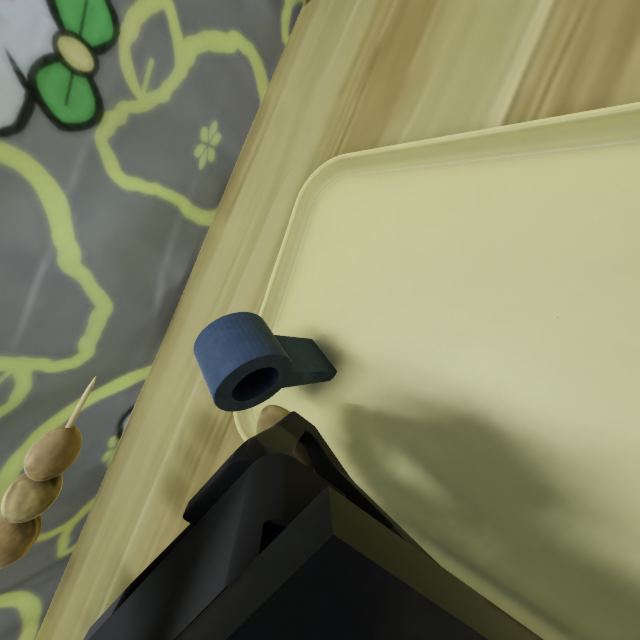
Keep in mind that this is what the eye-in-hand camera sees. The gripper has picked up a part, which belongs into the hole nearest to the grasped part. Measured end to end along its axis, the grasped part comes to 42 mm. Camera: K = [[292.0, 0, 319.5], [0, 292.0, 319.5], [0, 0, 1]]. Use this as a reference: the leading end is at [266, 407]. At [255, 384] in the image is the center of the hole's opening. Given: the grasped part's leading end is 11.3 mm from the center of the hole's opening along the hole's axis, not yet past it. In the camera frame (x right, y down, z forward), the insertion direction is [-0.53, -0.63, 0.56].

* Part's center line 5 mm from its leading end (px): [270, 415]
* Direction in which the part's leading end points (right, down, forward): [-0.51, -0.69, 0.51]
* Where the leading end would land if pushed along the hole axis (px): [256, 389]
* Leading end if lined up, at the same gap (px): [265, 402]
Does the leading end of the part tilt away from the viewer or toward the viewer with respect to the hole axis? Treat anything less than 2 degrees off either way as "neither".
Toward
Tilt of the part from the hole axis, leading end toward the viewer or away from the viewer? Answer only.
Toward
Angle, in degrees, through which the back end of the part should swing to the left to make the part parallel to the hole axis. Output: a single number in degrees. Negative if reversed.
-2
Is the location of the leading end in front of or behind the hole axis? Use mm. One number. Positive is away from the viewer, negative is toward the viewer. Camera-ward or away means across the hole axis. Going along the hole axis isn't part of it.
4.4
